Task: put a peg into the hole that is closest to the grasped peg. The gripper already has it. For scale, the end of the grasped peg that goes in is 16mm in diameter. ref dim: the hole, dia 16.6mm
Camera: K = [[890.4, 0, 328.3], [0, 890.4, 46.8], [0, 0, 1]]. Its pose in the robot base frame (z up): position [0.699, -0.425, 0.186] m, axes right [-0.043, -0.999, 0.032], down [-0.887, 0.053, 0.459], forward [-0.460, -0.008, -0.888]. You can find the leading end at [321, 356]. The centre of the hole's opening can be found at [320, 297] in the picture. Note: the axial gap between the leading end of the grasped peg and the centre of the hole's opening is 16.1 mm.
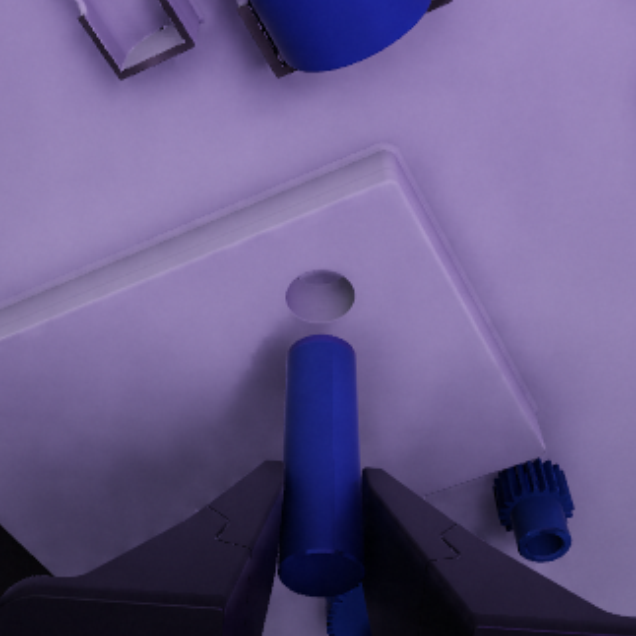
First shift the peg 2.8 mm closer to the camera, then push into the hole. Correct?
Not yet. Swing the peg's back end 4° closer to the camera, pivoting on its leading end. Then make that move, and push it straight in.
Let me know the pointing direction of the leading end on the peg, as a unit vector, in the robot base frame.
[0.07, -0.03, -1.00]
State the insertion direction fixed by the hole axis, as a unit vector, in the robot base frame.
[0.00, 0.00, -1.00]
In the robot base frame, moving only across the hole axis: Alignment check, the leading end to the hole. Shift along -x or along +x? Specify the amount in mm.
2.8 mm +x
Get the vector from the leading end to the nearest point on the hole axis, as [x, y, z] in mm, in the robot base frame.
[2.8, -0.3, 0.0]
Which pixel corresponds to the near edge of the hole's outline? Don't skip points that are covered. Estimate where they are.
[319, 270]
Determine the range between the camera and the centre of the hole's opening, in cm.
22.7 cm
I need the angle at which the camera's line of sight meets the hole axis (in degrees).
43
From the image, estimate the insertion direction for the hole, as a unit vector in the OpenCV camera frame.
[-0.03, -0.46, 0.89]
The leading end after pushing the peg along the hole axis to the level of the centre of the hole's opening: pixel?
[319, 306]
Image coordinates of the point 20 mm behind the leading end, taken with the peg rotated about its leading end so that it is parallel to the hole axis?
[323, 429]
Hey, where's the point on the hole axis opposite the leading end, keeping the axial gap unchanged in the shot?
[322, 347]
